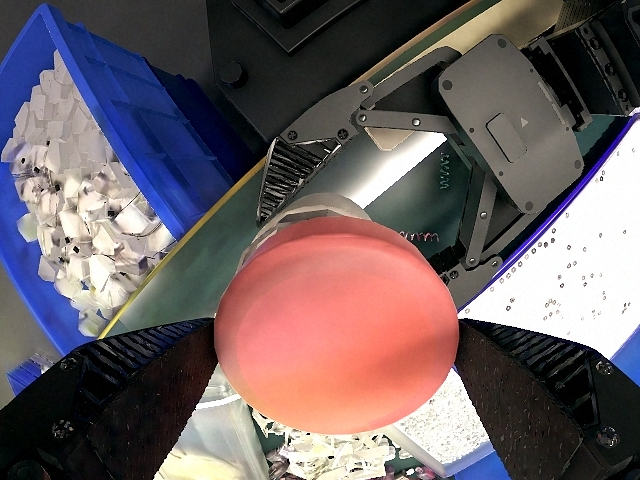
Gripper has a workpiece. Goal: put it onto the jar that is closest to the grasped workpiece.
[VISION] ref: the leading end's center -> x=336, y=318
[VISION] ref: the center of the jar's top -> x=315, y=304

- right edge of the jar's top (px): x=401, y=311
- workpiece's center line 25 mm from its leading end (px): x=336, y=359
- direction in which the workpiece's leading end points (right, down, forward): [0.05, -0.28, 0.96]
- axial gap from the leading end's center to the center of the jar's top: 11 mm
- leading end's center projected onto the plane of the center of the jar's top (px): x=336, y=306
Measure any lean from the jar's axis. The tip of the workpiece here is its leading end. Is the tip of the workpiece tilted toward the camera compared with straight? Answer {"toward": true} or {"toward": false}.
{"toward": true}
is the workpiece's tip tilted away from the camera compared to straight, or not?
no
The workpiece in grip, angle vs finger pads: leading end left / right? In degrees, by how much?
left, 0.4°
